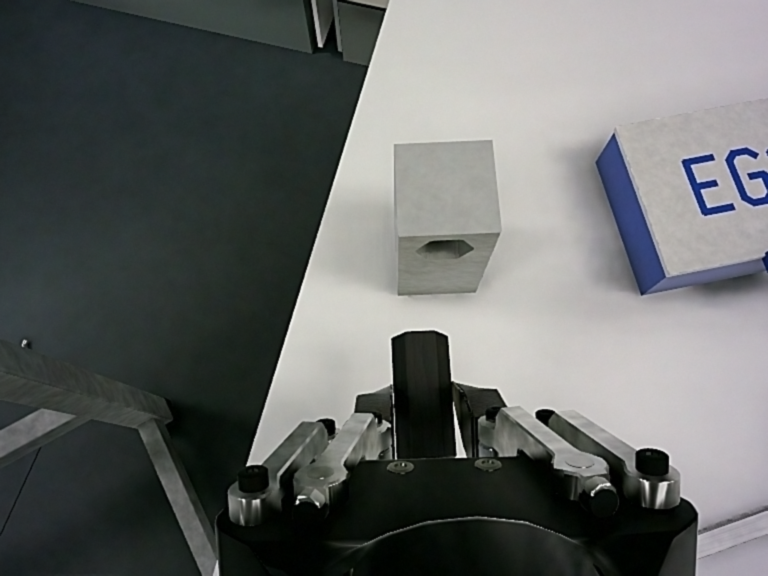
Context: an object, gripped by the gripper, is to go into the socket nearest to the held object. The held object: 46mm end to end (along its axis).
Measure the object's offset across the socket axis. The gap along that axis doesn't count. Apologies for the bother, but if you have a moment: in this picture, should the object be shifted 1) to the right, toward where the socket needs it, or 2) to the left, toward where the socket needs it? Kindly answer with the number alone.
1
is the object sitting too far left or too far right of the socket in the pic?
too far left
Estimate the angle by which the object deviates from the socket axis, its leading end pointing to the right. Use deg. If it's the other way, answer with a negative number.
0
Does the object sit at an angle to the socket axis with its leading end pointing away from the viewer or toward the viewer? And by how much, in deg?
Toward, 1°
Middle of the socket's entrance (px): [444, 250]
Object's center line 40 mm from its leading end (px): [425, 442]
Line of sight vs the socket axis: 69°
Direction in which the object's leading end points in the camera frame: [-0.04, -0.96, 0.29]
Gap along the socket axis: 34.9 mm
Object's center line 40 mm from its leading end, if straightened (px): [425, 441]
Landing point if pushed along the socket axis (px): [414, 251]
